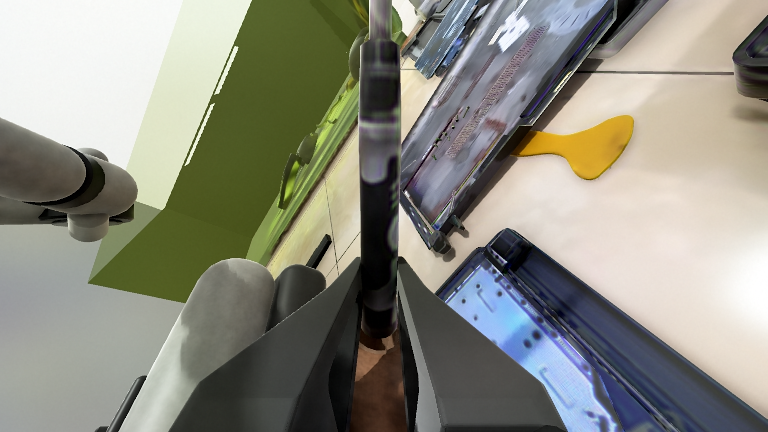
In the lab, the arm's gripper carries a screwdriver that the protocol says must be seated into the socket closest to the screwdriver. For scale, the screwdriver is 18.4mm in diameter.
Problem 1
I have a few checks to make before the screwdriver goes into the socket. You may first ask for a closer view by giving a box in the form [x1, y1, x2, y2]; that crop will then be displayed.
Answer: [270, 192, 510, 432]
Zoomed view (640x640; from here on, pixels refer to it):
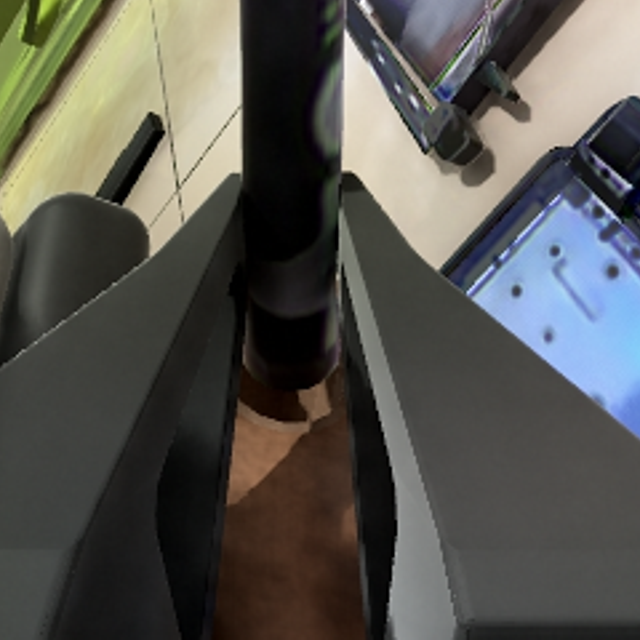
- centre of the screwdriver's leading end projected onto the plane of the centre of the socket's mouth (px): [284, 389]
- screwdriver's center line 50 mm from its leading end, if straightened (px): [340, 111]
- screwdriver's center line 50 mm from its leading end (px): [291, 126]

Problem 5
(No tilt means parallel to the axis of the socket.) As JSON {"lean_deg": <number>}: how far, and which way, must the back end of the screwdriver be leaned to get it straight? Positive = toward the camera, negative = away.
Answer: {"lean_deg": -9}

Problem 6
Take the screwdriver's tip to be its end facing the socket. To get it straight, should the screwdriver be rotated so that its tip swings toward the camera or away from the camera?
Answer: Toward the camera
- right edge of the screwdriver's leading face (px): [339, 360]
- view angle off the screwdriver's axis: 41°
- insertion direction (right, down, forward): [-0.17, 0.94, 0.28]
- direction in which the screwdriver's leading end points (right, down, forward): [-0.01, 0.91, 0.42]
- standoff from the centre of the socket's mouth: 8 mm

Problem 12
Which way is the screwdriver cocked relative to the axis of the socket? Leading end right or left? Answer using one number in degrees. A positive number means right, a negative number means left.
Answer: 8

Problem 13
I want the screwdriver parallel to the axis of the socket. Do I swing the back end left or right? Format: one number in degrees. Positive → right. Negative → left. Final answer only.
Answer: 8
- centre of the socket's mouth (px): [286, 374]

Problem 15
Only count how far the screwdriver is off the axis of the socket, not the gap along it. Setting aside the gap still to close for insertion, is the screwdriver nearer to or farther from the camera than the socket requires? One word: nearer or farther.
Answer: nearer
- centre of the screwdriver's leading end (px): [291, 354]
